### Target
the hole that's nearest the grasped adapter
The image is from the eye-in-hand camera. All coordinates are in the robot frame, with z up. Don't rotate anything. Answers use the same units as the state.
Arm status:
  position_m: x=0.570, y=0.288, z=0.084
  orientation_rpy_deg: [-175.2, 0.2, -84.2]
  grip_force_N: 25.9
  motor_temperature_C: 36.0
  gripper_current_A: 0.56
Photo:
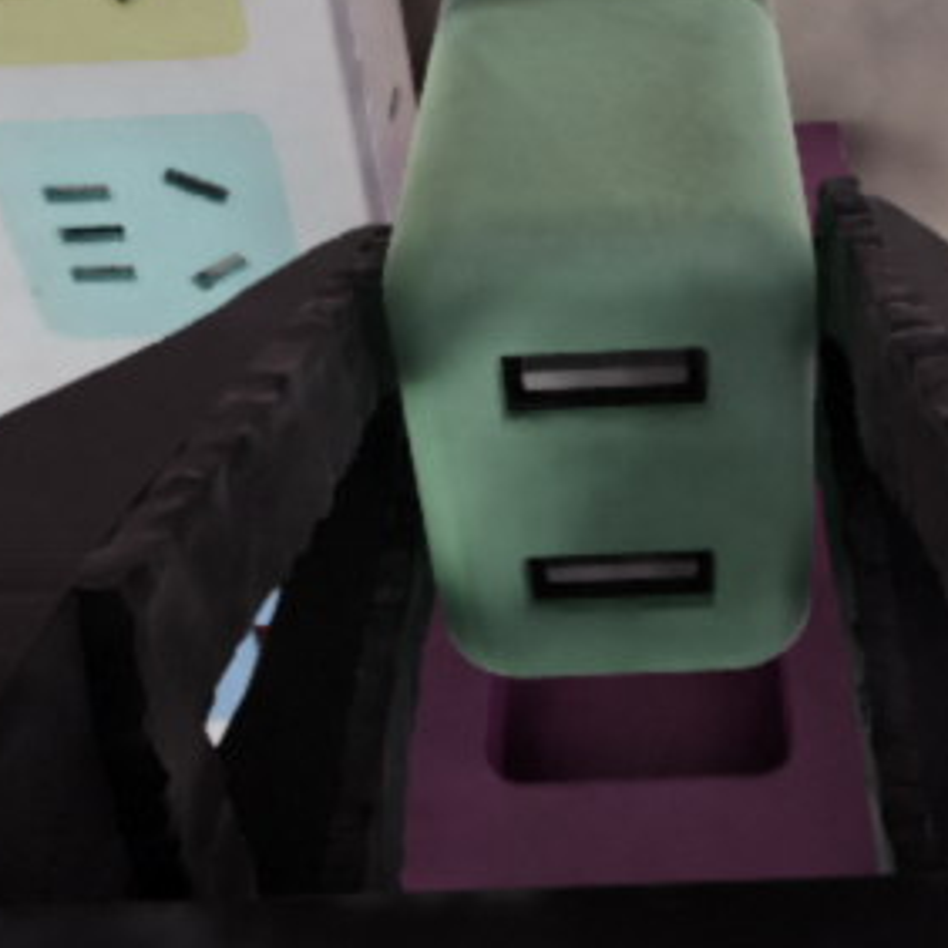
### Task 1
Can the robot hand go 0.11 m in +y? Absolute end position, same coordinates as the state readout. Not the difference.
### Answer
x=0.570, y=0.398, z=0.084
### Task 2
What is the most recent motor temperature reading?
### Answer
36.0 C
